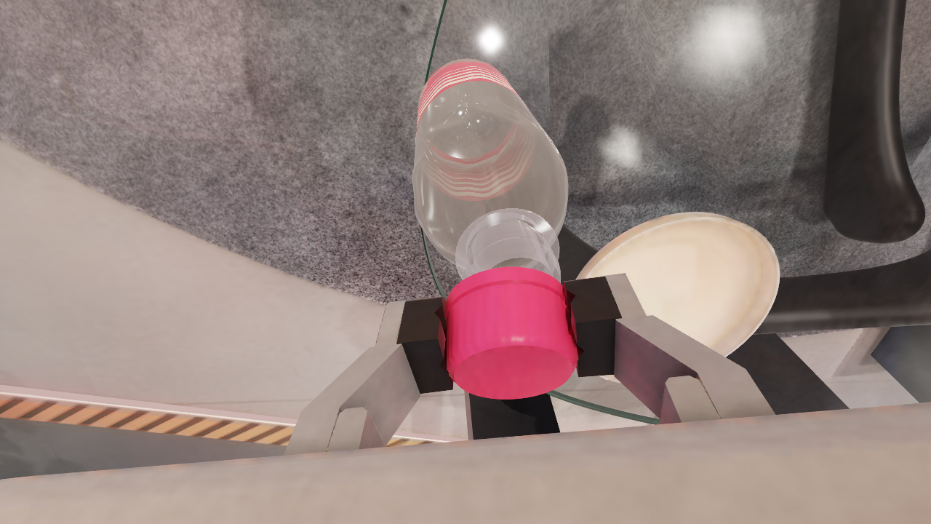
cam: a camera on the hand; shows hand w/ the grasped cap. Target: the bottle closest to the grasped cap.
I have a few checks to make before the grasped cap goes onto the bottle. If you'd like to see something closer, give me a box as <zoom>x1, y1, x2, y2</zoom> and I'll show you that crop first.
<zoom>420, 200, 620, 400</zoom>
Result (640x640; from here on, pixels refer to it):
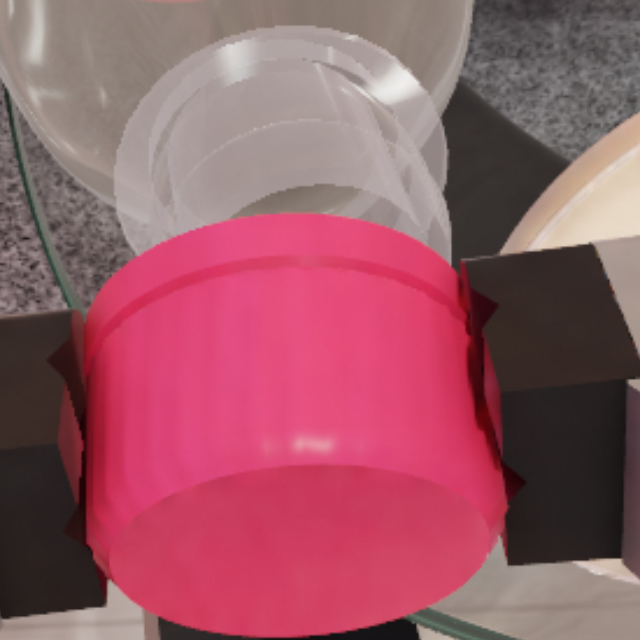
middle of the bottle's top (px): (311, 287)
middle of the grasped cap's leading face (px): (276, 337)
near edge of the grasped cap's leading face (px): (236, 218)
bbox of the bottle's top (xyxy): [166, 164, 454, 396]
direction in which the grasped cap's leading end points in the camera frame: [-0.02, -0.76, 0.65]
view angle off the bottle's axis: 38°
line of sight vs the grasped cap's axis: 55°
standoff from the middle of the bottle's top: 0.0100 m
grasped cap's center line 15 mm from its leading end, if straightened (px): (307, 469)
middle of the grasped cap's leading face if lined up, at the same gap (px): (331, 361)
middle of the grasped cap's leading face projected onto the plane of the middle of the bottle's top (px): (259, 263)
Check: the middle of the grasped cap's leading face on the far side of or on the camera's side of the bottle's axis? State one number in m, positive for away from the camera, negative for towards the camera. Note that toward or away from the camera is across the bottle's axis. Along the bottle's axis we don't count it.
-0.0039
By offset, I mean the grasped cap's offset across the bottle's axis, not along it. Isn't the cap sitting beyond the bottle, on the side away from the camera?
No
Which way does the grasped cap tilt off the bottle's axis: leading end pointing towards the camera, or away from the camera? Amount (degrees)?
towards, 15°
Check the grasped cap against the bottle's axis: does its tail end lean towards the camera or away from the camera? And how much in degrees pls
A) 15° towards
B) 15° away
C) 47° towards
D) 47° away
B
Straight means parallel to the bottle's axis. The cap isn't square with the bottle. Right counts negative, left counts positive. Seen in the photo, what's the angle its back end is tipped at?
7°
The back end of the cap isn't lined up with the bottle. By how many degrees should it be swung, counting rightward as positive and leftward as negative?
+7°
